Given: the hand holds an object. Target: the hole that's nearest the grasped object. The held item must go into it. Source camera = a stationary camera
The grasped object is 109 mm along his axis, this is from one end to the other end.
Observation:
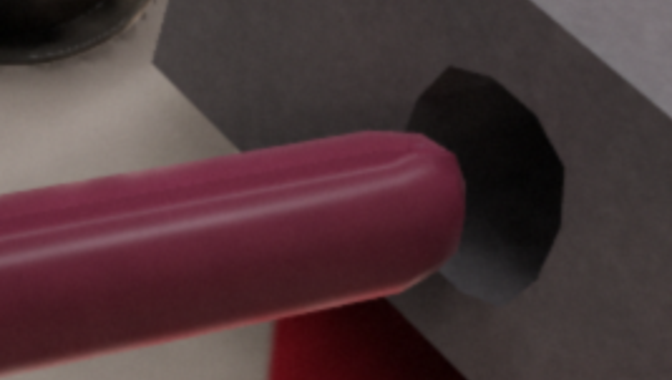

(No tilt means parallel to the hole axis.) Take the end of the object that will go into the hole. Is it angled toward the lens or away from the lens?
Toward the lens
